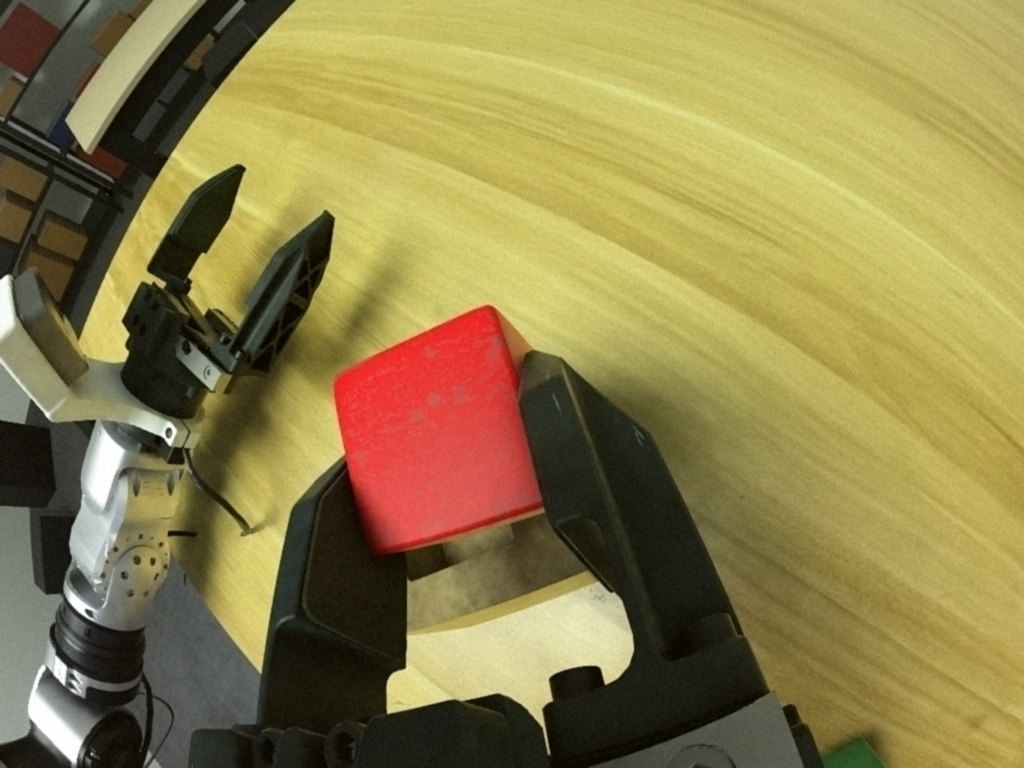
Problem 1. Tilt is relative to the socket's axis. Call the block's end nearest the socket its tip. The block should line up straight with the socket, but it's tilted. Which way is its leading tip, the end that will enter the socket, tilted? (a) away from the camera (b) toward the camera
a

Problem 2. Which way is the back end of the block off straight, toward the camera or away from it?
Toward the camera, by 14°.

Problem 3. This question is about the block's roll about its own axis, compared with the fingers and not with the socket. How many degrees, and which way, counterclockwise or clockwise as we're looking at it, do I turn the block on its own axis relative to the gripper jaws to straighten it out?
5 degrees counterclockwise

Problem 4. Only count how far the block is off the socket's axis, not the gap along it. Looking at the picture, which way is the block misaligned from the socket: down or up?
Up

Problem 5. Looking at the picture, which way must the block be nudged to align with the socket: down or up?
Down

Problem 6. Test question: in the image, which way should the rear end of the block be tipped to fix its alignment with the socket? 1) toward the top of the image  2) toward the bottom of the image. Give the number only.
1

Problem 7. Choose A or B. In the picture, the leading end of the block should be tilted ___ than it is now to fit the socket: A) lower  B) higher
A

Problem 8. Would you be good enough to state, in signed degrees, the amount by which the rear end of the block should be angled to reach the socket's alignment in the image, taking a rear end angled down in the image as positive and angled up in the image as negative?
-5°

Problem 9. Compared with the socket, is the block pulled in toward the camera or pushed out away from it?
Pulled in

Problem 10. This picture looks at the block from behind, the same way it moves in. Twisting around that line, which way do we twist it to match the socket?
Counterclockwise.

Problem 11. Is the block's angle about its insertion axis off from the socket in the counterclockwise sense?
No.
